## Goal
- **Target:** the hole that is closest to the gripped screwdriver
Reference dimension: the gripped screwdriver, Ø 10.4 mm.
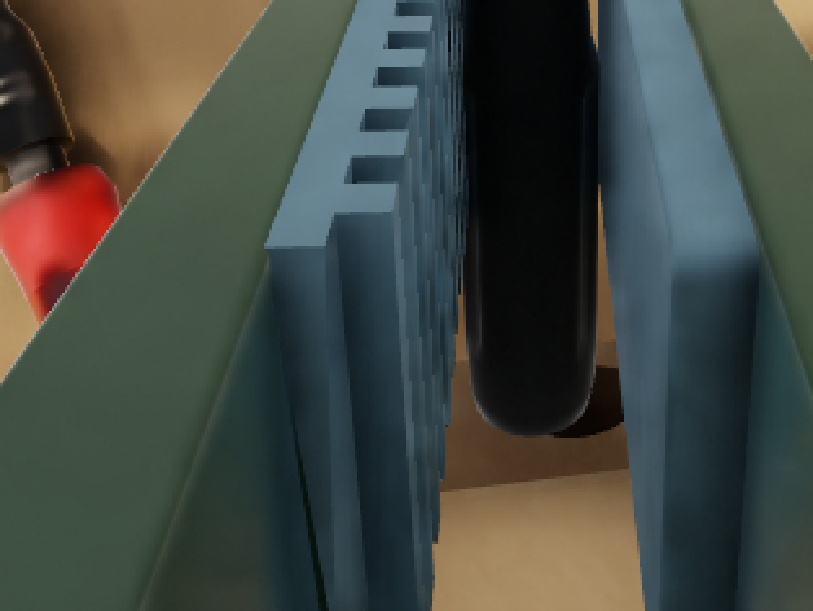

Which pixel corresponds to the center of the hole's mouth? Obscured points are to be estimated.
(583, 400)
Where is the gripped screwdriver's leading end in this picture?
(532, 404)
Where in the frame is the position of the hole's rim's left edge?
(524, 413)
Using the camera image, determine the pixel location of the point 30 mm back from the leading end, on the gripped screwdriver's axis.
(526, 73)
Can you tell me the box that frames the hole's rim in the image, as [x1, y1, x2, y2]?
[524, 365, 642, 437]
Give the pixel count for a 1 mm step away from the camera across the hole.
6.2
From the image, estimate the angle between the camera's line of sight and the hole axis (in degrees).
57.5°
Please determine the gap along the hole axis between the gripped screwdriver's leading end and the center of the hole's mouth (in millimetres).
7.3 mm
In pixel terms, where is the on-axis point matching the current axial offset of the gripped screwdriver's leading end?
(570, 329)
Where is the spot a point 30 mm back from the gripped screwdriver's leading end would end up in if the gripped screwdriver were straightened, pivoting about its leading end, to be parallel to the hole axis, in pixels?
(462, 56)
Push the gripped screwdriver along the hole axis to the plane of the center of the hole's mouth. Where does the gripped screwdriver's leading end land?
(548, 482)
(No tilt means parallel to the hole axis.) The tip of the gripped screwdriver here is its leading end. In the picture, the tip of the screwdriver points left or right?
left
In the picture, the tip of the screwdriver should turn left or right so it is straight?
right
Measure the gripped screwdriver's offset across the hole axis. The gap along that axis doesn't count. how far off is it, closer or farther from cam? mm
closer, 10.5 mm
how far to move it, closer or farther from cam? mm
farther, 10.5 mm
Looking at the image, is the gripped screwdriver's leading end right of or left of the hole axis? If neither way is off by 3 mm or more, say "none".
left
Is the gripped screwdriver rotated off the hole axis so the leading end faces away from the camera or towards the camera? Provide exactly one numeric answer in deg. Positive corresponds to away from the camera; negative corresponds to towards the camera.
10.1
